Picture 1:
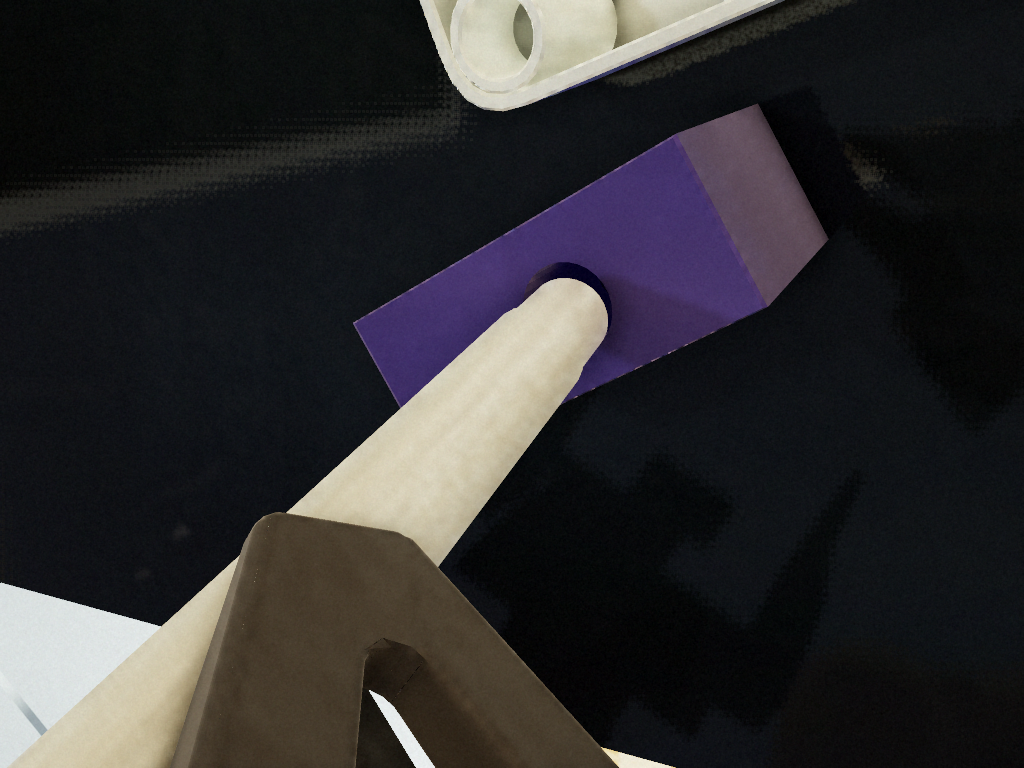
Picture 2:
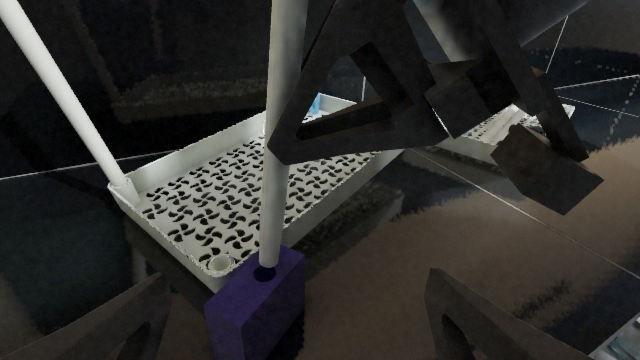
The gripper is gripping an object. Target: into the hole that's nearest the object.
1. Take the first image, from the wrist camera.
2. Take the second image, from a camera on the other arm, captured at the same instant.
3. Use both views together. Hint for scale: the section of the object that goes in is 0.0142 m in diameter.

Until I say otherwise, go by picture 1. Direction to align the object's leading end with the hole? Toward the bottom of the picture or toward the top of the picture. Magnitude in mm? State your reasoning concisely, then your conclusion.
Leading end at [569, 316], hole at [566, 309]
Gap along the axis ≈ 8.1 mm
Pushed straight in, it lands at [587, 303]
Its miss has a component of 7.5 px toward the top of the picture
Scale that way ≈ 6.01 px/mm
Offset = 7.5 / 6.01 = 1.2 mm
Final answer: Down, 1.2 mm
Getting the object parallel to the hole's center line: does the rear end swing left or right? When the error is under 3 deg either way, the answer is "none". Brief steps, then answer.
Leading end at [569, 316]
50 mm back along its center line: [448, 448]
If it were straight, that would be at [411, 421]
The difference has a component of 35.7 px right
At about 7.76 px/mm, that's 35.7 / 7.76 = 4.6 mm
Its rear end leans asin(4.6 / 50) = 5° that way, so its leading end points left
Final answer: Left
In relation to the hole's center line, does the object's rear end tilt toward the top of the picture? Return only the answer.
No
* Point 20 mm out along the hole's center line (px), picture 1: [516, 341]
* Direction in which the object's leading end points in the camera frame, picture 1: [0.32, -0.36, 0.88]
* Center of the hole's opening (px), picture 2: [264, 273]
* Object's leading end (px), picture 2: [268, 261]
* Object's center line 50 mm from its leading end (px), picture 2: [273, 199]
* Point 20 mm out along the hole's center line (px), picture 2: [263, 250]
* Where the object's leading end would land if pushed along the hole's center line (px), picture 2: [269, 270]
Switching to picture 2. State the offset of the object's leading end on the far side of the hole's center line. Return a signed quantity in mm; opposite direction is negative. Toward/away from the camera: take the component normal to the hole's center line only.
2.3
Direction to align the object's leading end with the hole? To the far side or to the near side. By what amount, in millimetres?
Near side, 2.3 mm
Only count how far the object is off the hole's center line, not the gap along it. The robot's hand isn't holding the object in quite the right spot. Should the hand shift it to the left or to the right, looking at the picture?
It should shift it to the left.
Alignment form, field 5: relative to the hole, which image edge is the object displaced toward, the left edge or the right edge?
Right edge
